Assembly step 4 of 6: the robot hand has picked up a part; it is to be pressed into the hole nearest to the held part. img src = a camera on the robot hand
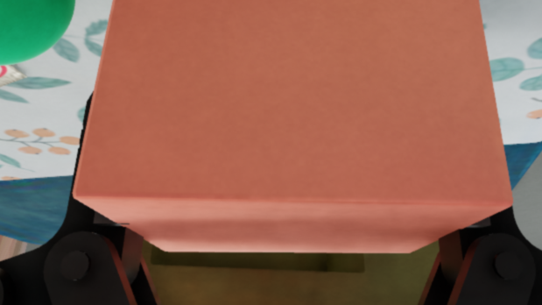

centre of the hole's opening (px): [267, 168]
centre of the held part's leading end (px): [290, 139]
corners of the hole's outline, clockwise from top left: [175, 71], [351, 100], [365, 273], [149, 264]
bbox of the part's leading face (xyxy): [162, 42, 411, 253]
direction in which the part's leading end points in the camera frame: [-0.08, 0.43, 0.90]
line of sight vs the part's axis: 19 degrees
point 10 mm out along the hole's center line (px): [275, 159]
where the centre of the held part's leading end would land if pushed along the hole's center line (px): [266, 168]

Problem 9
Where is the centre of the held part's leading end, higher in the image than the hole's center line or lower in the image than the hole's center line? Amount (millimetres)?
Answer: 0.1 mm higher

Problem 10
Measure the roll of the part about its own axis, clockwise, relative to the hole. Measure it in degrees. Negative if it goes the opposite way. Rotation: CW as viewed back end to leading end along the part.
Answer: 0

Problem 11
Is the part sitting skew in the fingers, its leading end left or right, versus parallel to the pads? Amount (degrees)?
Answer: 1 degree left

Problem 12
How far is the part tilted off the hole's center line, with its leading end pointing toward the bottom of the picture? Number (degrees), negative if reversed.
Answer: -5

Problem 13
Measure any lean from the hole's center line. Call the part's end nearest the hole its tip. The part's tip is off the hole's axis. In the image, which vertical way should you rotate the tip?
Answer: Down

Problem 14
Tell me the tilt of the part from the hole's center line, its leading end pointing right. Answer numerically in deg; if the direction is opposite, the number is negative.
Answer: 16

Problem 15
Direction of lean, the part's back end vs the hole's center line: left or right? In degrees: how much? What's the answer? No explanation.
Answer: 16 degrees left
